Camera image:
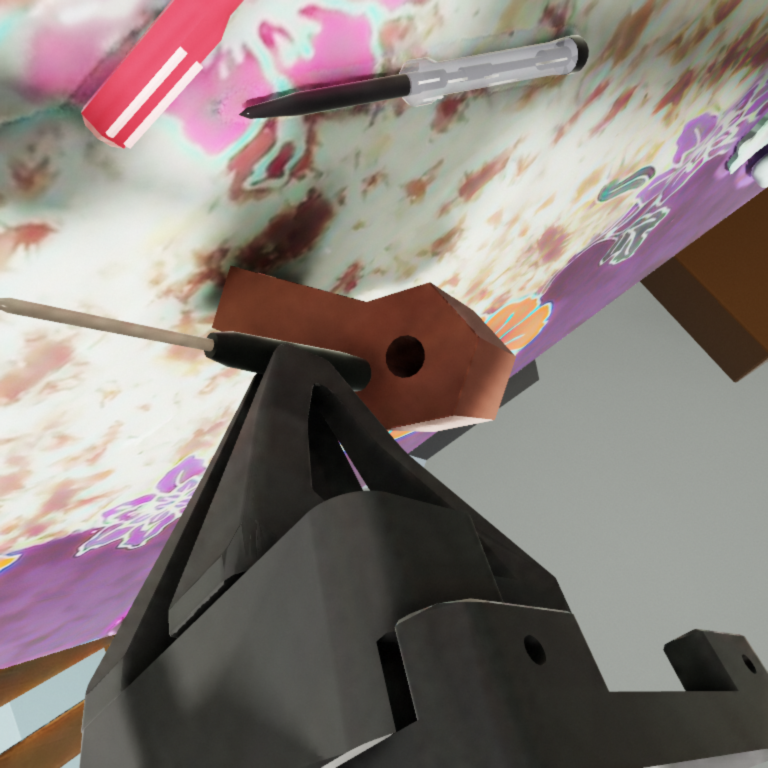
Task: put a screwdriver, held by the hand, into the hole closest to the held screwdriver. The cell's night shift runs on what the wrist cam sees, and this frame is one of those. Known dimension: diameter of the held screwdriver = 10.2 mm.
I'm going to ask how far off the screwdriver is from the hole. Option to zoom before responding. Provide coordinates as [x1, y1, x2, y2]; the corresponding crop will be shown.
[320, 310, 480, 470]
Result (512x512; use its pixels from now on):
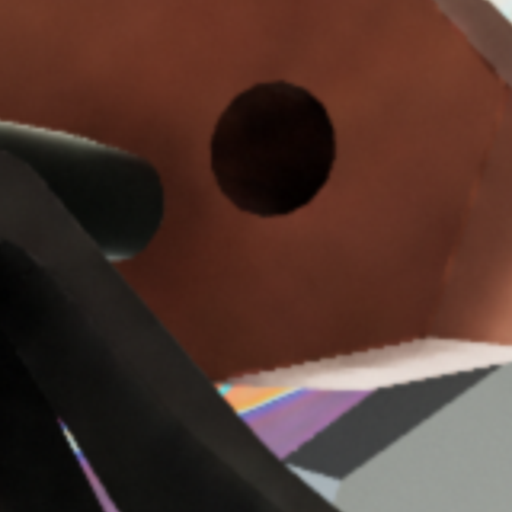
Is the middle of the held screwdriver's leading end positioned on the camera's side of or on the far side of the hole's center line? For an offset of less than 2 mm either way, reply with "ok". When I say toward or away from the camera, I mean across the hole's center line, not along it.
far side
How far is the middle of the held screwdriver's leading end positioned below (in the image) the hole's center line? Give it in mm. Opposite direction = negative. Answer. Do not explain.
8
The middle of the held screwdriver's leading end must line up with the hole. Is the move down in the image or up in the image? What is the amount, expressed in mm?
up, 8 mm
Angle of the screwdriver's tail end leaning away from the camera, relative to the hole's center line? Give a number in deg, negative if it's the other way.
17
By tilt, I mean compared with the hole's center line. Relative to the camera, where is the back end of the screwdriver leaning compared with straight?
Away from the camera
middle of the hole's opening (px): x=271, y=148
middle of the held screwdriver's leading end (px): x=141, y=210
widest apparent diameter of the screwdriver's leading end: 97 px
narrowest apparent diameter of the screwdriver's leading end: 67 px
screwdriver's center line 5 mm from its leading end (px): x=100, y=202
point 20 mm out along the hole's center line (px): x=177, y=119
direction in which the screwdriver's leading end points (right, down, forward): [0.68, 0.13, 0.72]
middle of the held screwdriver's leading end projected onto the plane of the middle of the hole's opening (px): x=215, y=225
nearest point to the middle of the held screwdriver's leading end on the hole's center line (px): x=201, y=127
